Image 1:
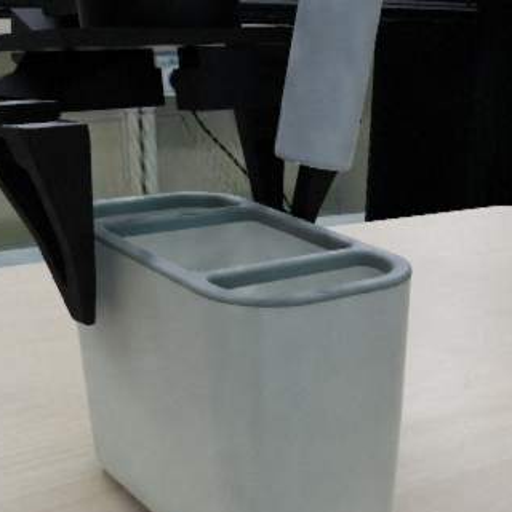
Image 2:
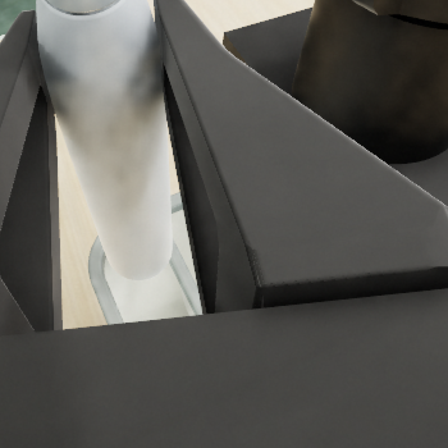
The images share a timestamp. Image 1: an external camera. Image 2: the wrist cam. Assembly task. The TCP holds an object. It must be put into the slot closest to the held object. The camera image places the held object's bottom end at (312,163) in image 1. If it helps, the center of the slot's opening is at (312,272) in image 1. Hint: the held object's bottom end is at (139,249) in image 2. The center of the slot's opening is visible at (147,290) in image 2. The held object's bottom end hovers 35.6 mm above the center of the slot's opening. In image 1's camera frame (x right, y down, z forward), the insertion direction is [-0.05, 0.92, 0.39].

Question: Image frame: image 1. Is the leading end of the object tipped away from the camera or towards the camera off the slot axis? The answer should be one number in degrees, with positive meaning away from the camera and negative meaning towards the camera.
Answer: -4

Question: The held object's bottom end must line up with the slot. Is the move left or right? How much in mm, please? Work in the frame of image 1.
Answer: 0 mm

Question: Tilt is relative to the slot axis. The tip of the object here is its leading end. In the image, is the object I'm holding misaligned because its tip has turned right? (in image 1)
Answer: No

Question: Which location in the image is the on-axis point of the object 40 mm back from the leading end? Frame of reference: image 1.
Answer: (335,31)

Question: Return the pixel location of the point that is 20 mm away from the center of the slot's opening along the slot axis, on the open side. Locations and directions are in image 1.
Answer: (313,212)

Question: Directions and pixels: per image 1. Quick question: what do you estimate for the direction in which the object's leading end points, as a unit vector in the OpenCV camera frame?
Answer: [-0.21, 0.93, 0.30]

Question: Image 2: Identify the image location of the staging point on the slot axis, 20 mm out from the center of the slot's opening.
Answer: (143,269)

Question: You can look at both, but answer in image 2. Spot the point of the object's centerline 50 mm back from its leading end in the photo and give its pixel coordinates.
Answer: (129,199)

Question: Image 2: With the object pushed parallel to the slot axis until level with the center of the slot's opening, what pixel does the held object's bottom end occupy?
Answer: (147,289)

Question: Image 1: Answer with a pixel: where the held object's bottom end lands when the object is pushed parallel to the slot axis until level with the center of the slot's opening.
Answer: (311,272)

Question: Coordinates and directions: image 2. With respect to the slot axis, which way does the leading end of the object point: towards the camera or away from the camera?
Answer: Away
